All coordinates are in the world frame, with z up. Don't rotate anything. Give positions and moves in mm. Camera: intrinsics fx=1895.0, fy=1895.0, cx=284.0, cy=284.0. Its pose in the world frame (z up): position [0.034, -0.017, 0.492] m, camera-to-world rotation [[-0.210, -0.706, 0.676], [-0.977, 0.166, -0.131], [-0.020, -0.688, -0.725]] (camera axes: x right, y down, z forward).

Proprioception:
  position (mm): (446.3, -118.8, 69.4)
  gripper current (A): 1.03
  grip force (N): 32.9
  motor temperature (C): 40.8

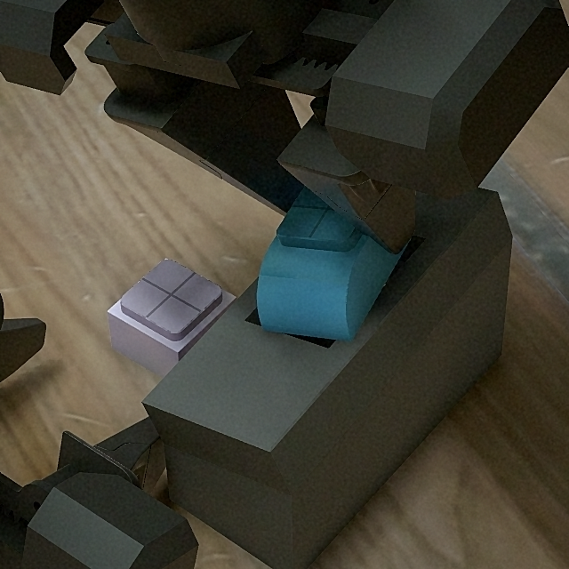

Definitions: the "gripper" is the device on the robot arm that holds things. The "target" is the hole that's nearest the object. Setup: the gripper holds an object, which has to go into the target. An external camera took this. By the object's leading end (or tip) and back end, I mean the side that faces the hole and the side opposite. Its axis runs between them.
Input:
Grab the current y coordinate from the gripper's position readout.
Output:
-118.8

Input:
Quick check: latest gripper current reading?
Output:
1.03 A

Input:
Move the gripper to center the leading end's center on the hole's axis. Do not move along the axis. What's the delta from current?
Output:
(3.1, 0.9, -0.8)
